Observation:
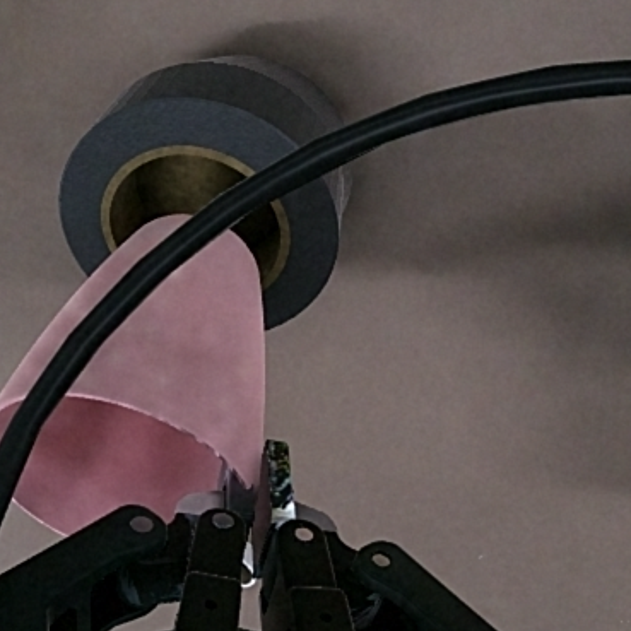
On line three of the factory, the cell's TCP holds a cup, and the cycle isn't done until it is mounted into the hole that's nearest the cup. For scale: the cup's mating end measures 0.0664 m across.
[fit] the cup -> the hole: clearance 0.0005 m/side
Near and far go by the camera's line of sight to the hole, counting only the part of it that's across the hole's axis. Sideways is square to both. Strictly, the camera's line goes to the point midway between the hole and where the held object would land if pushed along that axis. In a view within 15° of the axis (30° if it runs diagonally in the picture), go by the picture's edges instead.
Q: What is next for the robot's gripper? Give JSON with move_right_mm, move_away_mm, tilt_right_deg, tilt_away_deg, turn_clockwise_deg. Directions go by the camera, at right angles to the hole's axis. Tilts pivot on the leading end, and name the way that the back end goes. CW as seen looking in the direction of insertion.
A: {"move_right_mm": -5.0, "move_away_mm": -14.1, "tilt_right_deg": 0, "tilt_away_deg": 1, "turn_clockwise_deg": 0}
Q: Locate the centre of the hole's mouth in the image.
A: (192, 232)
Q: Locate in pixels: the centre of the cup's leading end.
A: (192, 270)
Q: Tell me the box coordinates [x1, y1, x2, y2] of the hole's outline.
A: [110, 154, 280, 300]
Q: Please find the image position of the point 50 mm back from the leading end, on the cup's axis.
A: (159, 358)
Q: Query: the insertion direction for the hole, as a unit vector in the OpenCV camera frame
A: [0.13, -0.67, 0.73]
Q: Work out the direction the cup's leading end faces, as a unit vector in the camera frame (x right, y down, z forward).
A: [0.13, -0.65, 0.75]
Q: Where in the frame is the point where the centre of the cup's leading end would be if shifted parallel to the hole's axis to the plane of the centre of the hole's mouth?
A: (194, 264)
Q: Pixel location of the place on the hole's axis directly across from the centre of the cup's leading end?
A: (190, 238)
